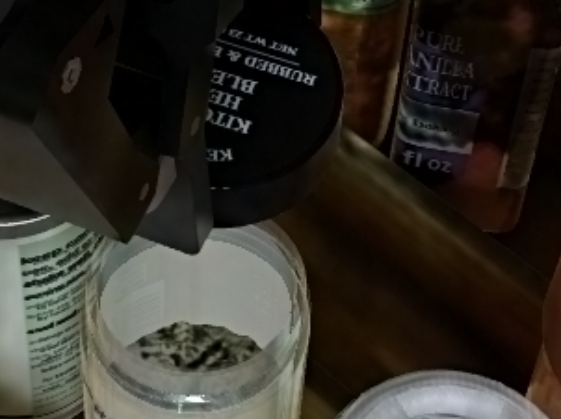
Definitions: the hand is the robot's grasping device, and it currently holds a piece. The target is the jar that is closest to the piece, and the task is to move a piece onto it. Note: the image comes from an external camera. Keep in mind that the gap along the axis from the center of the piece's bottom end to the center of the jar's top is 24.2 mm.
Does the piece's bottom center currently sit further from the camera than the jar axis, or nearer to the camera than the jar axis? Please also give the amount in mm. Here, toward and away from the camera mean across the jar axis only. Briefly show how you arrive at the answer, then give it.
Bottom at [216, 122], jar at [197, 282]
Gap along the axis ≈ 24.2 mm
Pushed straight on, it lands at [213, 197]
Its miss has a component of 85.5 px further from the camera
Scale that way ≈ 3.94 px/mm
Offset = 85.5 / 3.94 = 21.7 mm
So: 21.7 mm further
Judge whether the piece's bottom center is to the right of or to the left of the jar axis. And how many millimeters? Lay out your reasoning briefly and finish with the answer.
Bottom at [216, 122], jar at [197, 282]
Gap along the axis ≈ 24.2 mm
Pushed straight on, it lands at [213, 197]
Its miss has a component of 13.9 px to the right
Scale that way ≈ 4.93 px/mm
Offset = 13.9 / 4.93 = 2.8 mm
So: 2.8 mm right
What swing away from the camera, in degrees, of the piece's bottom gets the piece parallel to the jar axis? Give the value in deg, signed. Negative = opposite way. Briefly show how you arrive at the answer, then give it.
If it were straight, the piece would be seen about 41° from end-on
It's seen about 34° from end-on
Its upper end leans 41 - 34 = 7° nearer to the camera, so its bottom points further from the camera
So: -7
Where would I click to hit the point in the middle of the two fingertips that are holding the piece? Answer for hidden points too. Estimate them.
[212, 127]
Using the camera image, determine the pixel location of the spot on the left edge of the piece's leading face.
[91, 118]
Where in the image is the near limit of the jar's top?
[193, 378]
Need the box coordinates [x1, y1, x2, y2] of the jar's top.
[85, 197, 306, 376]
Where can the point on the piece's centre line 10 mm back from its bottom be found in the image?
[217, 93]
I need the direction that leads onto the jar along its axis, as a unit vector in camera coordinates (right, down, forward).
[-0.11, 0.68, 0.72]
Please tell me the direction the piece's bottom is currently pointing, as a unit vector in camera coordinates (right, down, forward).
[-0.11, 0.59, 0.80]
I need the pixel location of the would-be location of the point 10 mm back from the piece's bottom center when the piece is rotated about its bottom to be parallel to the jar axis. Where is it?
[218, 88]
